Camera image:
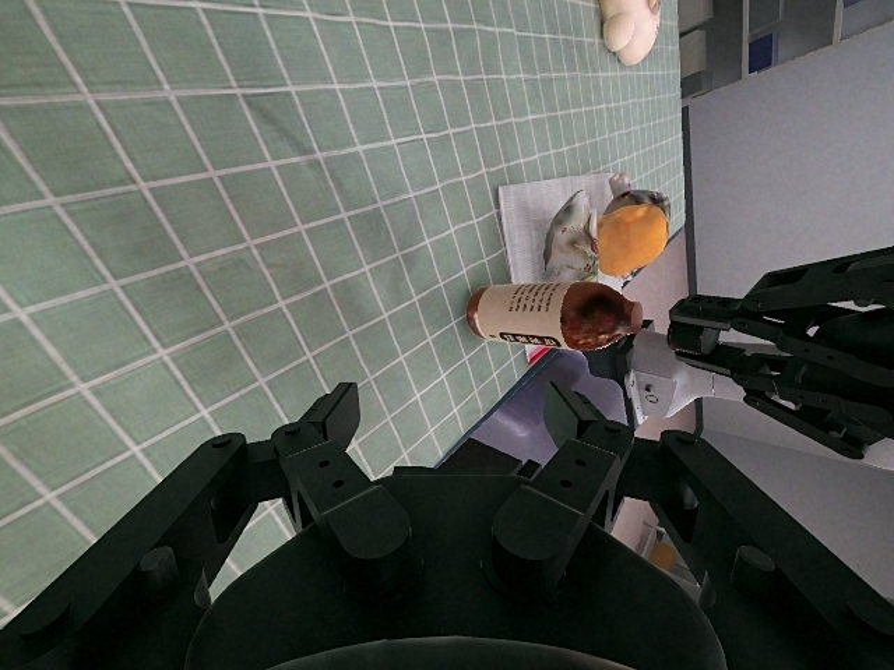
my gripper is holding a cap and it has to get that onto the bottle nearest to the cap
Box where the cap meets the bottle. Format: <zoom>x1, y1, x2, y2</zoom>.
<zoom>590, 260, 730, 400</zoom>
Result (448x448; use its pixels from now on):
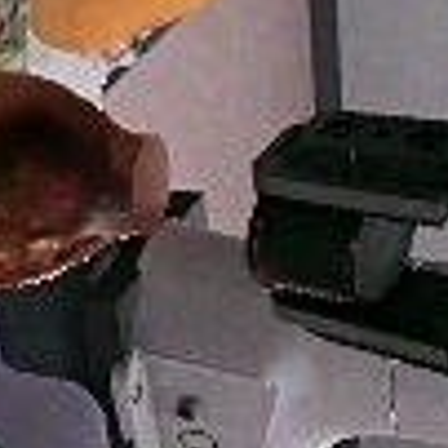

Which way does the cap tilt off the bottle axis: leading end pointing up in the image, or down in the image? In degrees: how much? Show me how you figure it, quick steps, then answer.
Leading end at (284, 223)
20 mm back along its center line: (381, 240)
If it were straight, that would be at (389, 228)
The difference has a component of 11.9 px down in the image
At about 4.39 px/mm, that's 11.9 / 4.39 = 2.7 mm
Its rear end leans asin(2.7 / 20) = 8° that way, so its leading end points up in the image
Answer: Up, 8°

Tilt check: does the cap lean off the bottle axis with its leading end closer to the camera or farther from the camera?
Farther
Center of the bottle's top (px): (151, 185)
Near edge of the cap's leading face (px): (248, 220)
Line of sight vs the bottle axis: 71°
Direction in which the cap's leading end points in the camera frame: [-0.48, -0.21, 0.85]
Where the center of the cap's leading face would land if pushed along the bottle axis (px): (161, 216)
